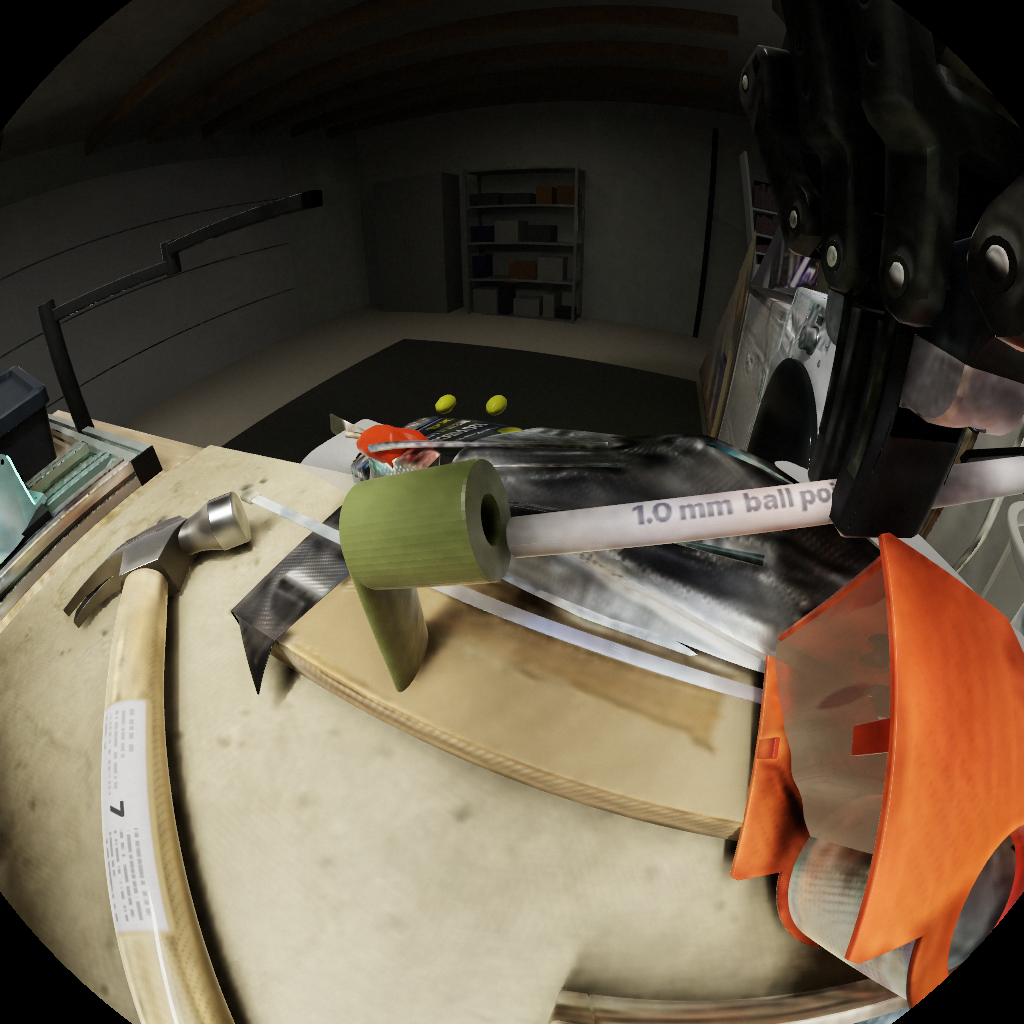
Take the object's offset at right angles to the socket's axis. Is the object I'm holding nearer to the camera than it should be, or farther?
It's farther than it should be.
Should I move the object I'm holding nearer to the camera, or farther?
I should move it nearer.
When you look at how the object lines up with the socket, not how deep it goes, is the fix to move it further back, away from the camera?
No
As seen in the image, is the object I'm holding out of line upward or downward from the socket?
downward
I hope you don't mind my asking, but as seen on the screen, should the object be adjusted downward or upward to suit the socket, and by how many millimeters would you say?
Upward, 3.8 mm
